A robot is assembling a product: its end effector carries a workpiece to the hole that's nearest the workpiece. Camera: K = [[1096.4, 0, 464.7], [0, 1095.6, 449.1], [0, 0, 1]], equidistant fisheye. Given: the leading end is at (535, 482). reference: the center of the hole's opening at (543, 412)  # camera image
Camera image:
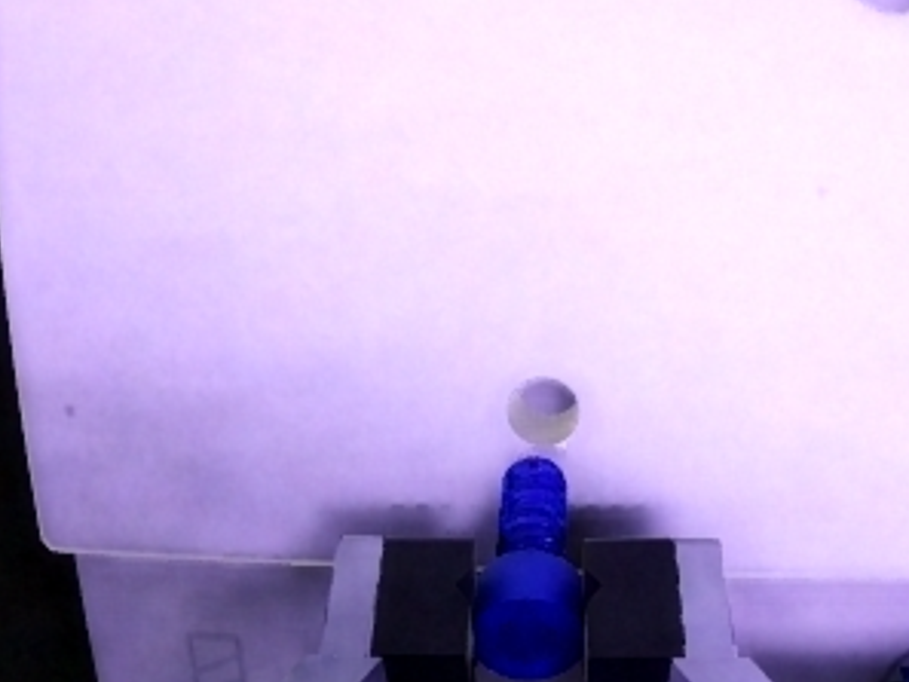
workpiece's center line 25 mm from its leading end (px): (530, 619)
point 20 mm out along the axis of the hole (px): (530, 465)
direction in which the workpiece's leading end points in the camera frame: [0.07, -0.58, 0.81]
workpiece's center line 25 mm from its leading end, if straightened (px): (517, 564)
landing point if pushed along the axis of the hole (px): (536, 477)
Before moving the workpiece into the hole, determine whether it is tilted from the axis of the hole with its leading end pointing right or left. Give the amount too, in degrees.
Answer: left, 6 deg
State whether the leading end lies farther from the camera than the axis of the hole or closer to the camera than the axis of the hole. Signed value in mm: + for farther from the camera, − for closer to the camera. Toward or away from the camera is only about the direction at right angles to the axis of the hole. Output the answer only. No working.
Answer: 9
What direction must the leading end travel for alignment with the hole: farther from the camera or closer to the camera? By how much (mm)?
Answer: closer, 9 mm
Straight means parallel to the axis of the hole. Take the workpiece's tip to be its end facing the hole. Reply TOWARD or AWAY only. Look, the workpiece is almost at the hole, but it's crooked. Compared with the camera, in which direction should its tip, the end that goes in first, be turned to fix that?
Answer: AWAY
